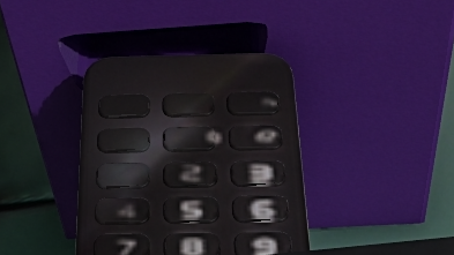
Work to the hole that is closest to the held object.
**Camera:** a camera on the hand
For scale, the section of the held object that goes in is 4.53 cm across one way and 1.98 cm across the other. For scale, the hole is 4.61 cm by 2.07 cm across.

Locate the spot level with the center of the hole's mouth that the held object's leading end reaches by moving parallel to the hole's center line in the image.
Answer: (187, 68)

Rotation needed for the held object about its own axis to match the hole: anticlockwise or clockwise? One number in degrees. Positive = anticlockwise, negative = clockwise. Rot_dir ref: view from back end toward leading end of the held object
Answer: 5

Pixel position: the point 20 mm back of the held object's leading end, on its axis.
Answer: (188, 150)

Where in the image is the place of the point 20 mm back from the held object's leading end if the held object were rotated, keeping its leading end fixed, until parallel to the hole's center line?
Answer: (187, 146)

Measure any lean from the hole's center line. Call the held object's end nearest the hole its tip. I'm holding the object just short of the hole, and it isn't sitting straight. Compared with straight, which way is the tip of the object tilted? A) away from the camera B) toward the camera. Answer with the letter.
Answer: B

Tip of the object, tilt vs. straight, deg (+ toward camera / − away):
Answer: 4°

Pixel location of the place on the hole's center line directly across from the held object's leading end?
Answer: (164, 73)

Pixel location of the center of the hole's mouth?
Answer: (164, 62)

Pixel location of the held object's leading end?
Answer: (187, 79)

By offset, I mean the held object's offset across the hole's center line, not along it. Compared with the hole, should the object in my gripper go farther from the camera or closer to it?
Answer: It should go closer to the camera.

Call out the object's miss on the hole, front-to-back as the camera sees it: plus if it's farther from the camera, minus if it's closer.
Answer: +2 mm

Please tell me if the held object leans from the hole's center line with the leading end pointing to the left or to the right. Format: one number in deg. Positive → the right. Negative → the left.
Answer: -1

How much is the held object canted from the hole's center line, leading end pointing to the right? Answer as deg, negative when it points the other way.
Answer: -1

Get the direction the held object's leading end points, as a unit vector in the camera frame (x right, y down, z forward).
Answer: [0.02, -0.84, 0.55]
